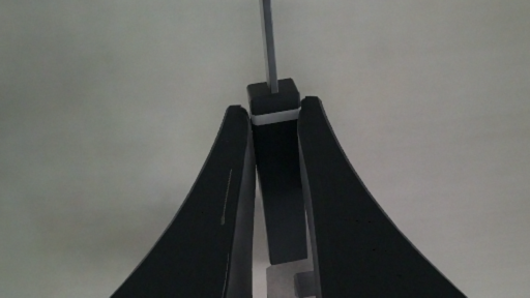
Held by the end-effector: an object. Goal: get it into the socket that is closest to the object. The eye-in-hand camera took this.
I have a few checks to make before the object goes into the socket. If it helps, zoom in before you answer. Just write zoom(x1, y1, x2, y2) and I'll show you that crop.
zoom(210, 118, 390, 298)
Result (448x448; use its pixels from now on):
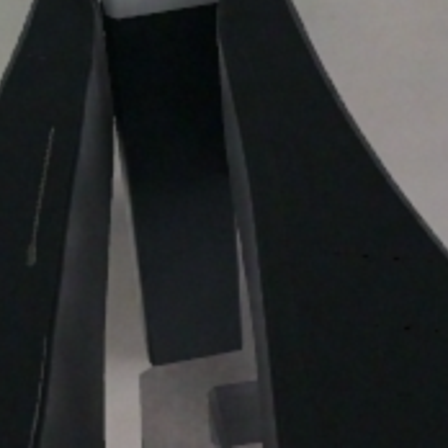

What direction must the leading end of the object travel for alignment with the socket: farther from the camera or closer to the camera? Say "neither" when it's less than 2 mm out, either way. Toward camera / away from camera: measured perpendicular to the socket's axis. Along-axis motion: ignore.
closer

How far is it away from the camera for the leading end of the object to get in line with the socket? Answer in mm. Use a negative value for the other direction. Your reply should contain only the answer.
-4.6

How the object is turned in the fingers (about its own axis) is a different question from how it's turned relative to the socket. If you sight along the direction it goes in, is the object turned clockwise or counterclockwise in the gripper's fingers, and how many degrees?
Counterclockwise, 11 degrees

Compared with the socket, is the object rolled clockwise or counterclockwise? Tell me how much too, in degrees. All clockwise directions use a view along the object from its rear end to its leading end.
counterclockwise, 8 deg

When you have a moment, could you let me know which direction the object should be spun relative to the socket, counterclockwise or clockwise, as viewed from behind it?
Clockwise

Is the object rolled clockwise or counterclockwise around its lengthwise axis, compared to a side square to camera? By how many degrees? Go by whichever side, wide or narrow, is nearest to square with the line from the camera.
counterclockwise, 8 deg

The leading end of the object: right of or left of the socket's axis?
left

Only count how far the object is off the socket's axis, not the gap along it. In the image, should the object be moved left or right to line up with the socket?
Right

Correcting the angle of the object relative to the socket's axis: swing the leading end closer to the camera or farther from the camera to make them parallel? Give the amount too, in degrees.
closer, 1 deg

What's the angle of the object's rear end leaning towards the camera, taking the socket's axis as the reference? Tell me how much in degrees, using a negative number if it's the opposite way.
1

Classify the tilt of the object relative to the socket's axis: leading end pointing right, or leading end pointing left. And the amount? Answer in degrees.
left, 6 deg

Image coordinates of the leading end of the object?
(191, 338)

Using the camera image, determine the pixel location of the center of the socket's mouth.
(260, 410)

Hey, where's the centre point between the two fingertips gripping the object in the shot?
(166, 19)

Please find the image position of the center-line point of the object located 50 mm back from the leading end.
(165, 34)

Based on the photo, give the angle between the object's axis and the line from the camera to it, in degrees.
41 deg

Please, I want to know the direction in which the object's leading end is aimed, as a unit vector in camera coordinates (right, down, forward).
[0.09, 0.81, 0.58]

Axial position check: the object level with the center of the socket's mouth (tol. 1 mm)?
no

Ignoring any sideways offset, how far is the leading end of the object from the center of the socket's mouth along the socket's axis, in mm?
12.3 mm

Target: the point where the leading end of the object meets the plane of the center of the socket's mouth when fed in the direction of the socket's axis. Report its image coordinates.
(206, 395)

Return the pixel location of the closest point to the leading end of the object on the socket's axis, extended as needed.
(247, 351)

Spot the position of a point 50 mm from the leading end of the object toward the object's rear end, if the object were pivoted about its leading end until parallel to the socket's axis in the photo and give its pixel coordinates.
(114, 38)
